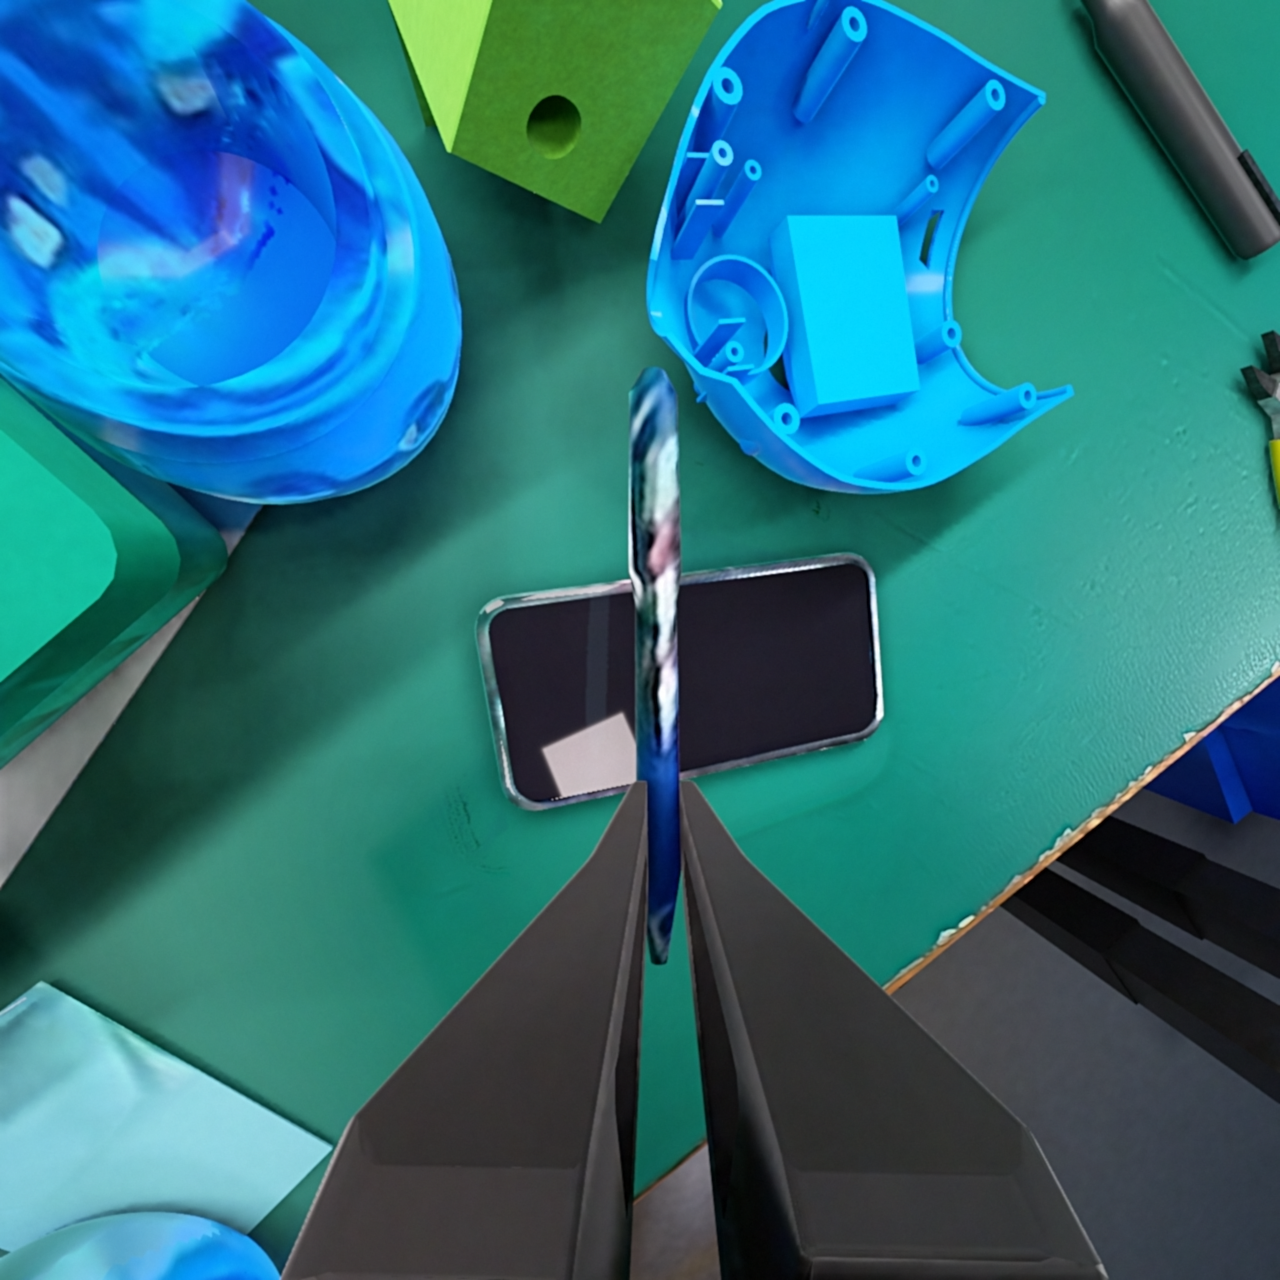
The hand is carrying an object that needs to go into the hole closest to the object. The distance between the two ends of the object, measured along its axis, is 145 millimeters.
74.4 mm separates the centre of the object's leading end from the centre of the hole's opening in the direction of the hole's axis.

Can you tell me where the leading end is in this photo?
(653, 372)
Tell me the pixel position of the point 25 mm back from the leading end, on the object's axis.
(654, 470)
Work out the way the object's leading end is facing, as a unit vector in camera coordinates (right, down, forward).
[-0.01, -1.00, 0.04]
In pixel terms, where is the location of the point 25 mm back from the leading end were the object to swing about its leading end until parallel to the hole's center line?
(689, 462)
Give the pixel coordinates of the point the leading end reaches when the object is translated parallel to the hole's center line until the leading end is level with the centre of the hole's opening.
(549, 119)
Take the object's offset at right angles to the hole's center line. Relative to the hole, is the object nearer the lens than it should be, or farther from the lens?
Nearer
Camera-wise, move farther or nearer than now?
Farther
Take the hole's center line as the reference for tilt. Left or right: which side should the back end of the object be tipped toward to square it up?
Right
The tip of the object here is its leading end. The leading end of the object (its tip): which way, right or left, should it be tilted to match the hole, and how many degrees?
Left, 20°
